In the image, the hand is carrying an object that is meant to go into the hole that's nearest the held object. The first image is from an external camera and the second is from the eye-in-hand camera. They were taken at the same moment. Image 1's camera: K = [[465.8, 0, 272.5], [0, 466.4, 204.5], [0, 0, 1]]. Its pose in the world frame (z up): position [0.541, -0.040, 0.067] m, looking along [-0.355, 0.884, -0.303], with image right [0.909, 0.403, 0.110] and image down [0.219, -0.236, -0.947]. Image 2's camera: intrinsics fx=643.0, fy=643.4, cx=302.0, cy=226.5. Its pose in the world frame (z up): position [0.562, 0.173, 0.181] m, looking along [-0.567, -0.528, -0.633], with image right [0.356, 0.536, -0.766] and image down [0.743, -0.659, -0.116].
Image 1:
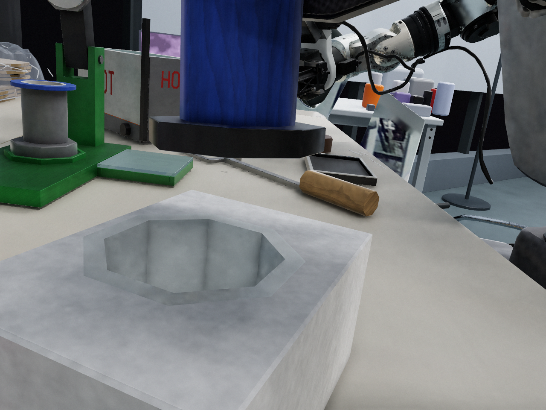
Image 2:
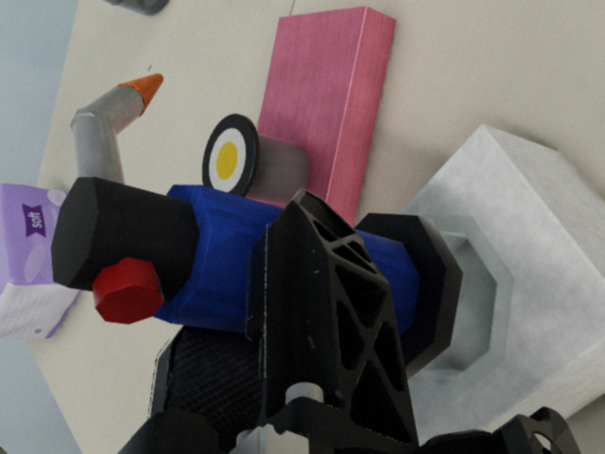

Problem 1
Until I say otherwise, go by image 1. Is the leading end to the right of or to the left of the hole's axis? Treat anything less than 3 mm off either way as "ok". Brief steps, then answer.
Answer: Leading end at (236, 146), hole at (194, 249)
Gap along the axis ≈ 29.9 mm
Pushed straight in, it lands at (227, 244)
Its miss has a component of 32.5 px to the right
Scale that way ≈ 3.4 px/mm
Offset = 32.5 / 3.4 = 9.6 mm
Answer: Right

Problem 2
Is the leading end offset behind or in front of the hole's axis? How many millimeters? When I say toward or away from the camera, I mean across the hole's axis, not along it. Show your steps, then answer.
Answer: Image 1: leading end at (236, 146), hole at (194, 249)
Image 2: leading end at (393, 296), hole at (429, 304)
Let g be the gap along the axis, d the offset away from image 1's camera, and s the offset to the right in image 1
s ≈ 9.6 mm
In image 1 it looks 29.4 mm out along the axis: 0.91 g + 0.4 d - 0.02 s = 29.4
In image 2 it looks -1.4 mm across the axis (down is positive): -0.93 d + 0.37 s = -1.4
Solving: g = 30.2 mm, d = 5.3 mm
Answer: 5.3 mm behind

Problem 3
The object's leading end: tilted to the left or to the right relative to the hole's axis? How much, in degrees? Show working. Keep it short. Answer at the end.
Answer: Leading end at (236, 146)
30 mm back along its center line: (240, 35)
If it were straight, that would be at (246, 34)
The difference has a component of 4.9 px to the left
At about 3.77 px/mm, that's 4.9 / 3.77 = 1.3 mm
Its tail end leans asin(1.3 / 30) = 2° that way, so its leading end points to the right
Answer: 2° right

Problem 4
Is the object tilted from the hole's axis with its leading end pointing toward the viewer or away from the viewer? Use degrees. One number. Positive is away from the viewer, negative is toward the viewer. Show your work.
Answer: If it were straight, the object would be seen about 79° from end-on
It's seen about 84° from end-on
Its tail end leans 84 - 79 = 5° away from the viewer, so its leading end points toward the viewer
Answer: -5
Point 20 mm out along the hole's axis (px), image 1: (199, 182)
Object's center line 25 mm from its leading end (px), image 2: (329, 283)
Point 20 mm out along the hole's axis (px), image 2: (388, 301)
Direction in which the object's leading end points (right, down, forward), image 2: [0.76, 0.21, 0.61]
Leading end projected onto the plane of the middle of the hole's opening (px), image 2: (456, 301)
